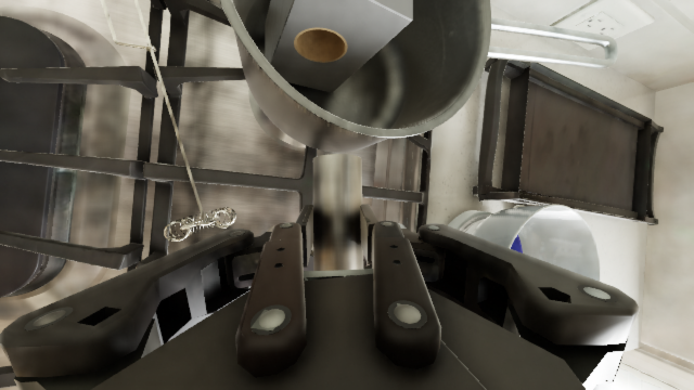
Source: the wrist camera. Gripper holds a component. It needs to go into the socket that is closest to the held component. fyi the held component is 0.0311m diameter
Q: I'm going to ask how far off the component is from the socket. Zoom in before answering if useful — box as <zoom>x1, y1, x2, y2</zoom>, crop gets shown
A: <zoom>140, 0, 490, 350</zoom>
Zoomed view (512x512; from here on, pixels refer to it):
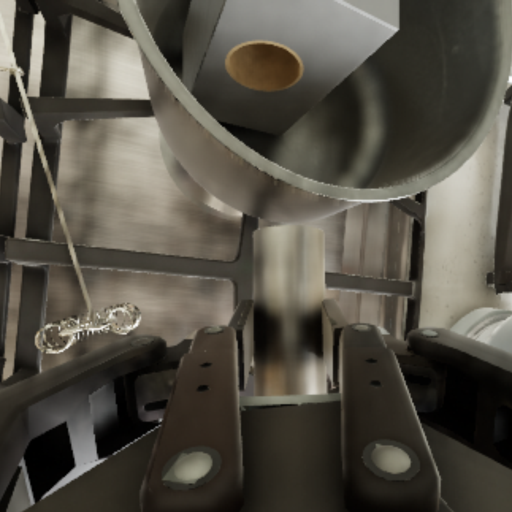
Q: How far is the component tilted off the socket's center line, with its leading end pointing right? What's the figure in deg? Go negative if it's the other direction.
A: -0.6
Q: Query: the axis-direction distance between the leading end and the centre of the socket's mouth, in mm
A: 77
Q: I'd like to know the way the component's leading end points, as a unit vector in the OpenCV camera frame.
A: [-0.01, -1.00, 0.04]
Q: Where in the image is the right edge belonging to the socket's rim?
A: (300, 70)
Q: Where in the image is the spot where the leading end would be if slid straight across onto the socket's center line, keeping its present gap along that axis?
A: (264, 236)
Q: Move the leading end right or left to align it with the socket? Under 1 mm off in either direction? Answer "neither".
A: left
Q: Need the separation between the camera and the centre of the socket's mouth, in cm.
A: 18.3 cm
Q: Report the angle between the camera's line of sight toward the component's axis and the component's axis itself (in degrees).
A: 78.4
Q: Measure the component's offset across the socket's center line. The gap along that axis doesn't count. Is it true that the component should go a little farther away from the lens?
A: Yes
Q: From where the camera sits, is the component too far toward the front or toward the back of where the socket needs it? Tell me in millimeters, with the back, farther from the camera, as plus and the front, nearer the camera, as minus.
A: -10 mm
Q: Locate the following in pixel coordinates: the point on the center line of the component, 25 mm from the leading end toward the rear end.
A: (289, 290)
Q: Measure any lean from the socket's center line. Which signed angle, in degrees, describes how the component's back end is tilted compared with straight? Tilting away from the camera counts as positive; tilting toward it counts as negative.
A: -3.2°
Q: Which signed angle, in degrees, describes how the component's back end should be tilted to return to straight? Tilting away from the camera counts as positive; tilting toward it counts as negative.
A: +3.2°
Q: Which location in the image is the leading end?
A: (288, 233)
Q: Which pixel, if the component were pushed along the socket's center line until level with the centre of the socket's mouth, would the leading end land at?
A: (289, 55)
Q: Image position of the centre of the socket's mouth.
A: (264, 68)
